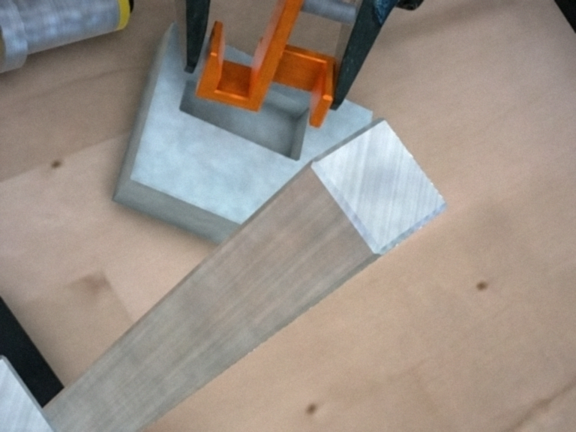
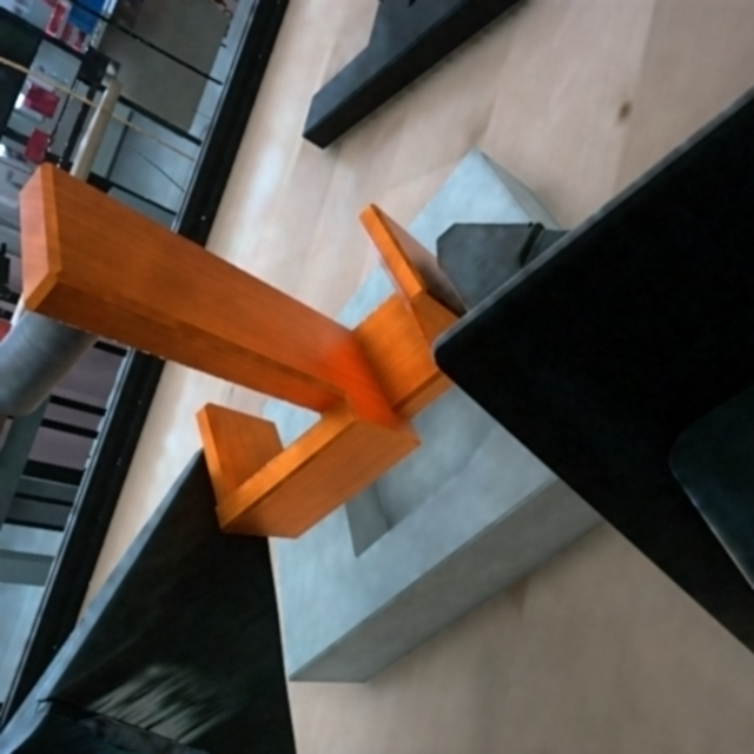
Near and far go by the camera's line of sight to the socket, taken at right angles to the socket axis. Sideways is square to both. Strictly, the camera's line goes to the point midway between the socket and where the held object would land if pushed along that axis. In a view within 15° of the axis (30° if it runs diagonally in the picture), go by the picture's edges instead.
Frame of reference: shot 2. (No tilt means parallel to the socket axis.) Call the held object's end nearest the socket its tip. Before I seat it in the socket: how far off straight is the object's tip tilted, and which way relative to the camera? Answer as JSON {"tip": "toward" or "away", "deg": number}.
{"tip": "away", "deg": 17}

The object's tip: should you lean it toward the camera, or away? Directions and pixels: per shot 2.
toward

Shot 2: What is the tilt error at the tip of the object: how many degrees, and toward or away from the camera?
17° away from the camera

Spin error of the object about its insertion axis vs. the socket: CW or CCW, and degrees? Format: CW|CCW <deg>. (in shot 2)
CCW 2
